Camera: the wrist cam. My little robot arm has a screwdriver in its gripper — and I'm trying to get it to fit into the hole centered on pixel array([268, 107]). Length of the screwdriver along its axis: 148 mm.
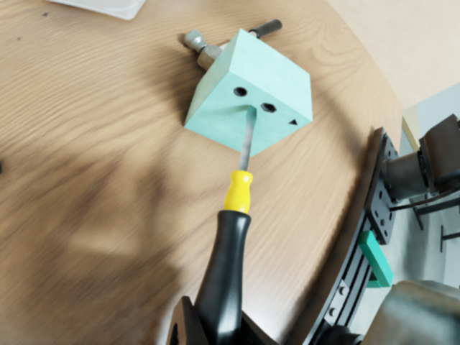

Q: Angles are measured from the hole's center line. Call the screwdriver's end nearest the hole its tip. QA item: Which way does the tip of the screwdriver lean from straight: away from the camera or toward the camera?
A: The tip leans 4° toward the camera.
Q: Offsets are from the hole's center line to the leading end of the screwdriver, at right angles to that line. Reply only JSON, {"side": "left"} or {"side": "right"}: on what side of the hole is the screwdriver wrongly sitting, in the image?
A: {"side": "left"}
